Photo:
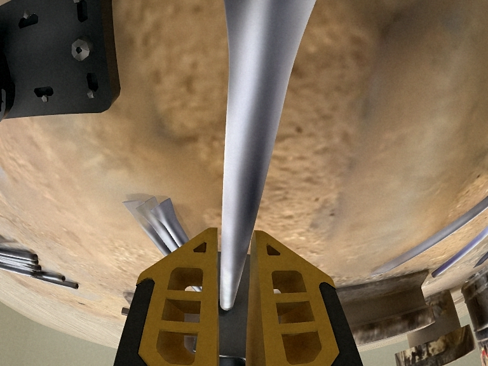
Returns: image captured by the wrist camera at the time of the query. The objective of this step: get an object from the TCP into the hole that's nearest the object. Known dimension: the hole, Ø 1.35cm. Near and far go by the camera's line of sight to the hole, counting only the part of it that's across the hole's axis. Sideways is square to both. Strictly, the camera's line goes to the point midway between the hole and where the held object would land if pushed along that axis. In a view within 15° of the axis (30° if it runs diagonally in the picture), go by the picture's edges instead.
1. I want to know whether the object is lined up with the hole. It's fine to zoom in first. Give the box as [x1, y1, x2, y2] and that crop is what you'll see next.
[160, 240, 260, 340]
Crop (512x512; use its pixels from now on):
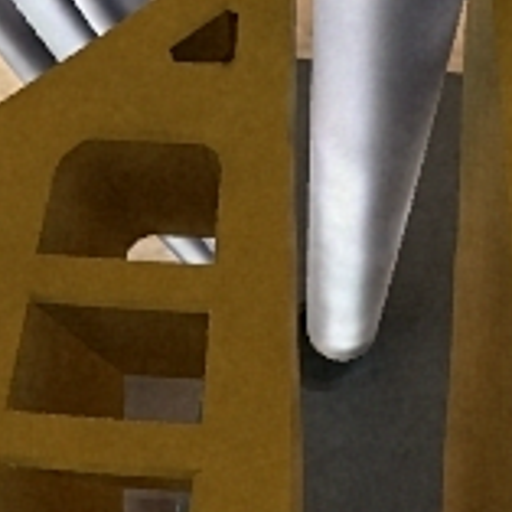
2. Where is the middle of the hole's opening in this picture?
[322, 344]
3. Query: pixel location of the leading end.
[341, 328]
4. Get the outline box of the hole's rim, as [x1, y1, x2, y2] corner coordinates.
[281, 306, 364, 383]
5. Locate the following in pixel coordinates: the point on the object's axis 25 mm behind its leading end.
[346, 294]
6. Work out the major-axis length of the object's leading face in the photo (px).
69
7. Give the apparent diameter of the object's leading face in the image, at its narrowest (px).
64
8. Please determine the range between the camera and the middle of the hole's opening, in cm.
21.6 cm
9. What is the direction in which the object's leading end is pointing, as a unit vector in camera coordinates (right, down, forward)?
[-0.09, 0.64, 0.76]
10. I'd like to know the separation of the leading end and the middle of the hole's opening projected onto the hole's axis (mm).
1.0
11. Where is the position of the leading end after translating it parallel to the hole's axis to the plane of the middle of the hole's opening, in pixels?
[342, 329]
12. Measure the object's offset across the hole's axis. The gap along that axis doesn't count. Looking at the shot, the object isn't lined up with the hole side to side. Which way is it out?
Right
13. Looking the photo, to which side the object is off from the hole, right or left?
Right
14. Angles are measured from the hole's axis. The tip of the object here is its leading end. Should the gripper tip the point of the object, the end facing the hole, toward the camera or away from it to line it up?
Toward the camera
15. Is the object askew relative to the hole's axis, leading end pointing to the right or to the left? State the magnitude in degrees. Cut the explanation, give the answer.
5.3° left
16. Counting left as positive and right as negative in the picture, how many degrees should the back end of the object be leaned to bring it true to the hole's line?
5.3°
